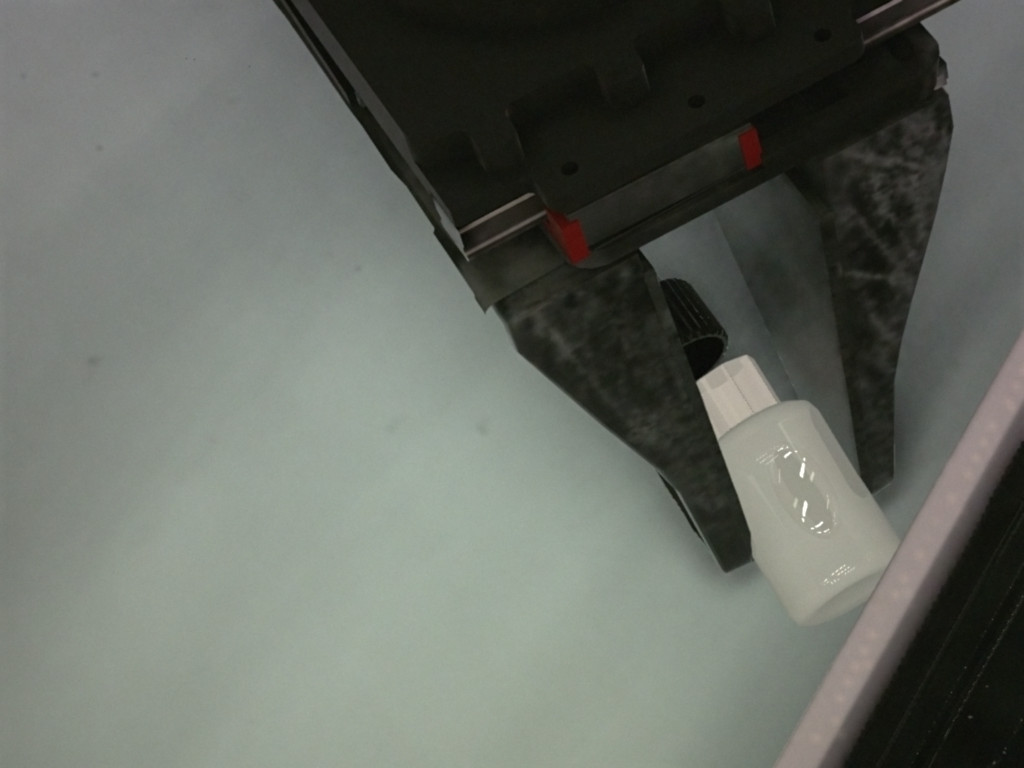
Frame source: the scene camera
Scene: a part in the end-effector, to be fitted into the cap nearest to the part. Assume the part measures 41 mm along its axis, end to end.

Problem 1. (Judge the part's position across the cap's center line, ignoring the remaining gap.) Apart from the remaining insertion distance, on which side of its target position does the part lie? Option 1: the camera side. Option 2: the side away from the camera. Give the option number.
1
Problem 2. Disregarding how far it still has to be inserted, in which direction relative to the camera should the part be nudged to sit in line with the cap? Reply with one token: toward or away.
away
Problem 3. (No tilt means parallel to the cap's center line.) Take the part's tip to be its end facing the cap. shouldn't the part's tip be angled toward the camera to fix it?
no
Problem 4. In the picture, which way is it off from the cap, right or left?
right
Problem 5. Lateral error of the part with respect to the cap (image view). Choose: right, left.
Right
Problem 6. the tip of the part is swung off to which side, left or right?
right
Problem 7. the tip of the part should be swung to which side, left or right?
left
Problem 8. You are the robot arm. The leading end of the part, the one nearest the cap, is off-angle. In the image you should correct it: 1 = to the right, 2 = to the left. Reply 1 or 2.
2
